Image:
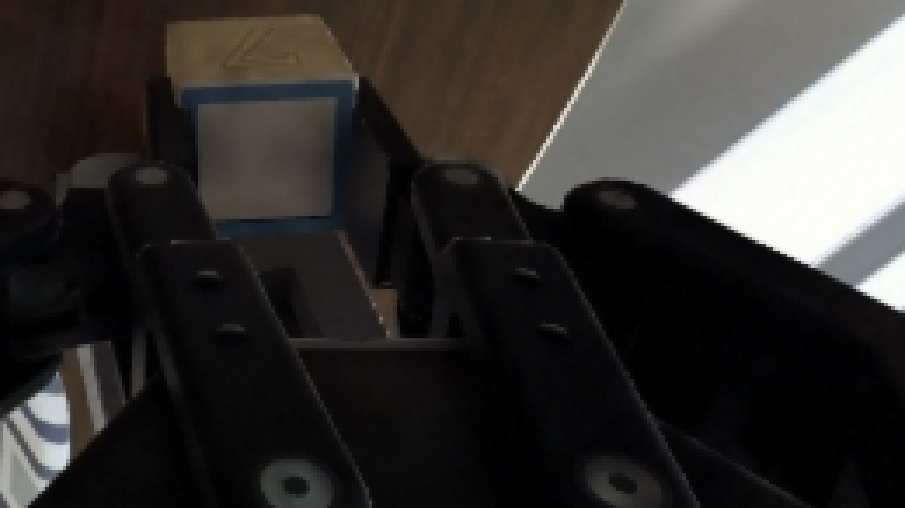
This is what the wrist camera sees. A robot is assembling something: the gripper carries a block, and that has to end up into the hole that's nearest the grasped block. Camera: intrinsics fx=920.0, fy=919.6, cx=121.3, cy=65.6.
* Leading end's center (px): [253, 193]
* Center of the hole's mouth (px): [240, 349]
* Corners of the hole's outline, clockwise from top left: [137, 296], [293, 265], [356, 407], [177, 447]
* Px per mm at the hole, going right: 5.3
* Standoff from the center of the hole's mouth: 22.9 mm
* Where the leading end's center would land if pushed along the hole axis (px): [248, 270]
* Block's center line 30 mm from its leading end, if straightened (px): [260, 71]

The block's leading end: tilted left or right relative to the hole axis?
Right

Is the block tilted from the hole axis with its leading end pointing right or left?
Right

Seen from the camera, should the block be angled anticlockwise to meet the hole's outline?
Yes

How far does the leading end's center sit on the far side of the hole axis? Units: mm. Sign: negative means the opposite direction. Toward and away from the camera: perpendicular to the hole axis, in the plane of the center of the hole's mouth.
18.8

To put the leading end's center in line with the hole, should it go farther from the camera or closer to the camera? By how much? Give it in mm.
Closer, 18.8 mm

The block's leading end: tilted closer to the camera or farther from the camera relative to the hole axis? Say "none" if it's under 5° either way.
Closer

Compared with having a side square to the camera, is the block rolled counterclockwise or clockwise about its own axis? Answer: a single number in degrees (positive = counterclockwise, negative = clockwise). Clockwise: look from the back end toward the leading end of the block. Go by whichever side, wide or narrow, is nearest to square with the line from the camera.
10
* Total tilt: 16°
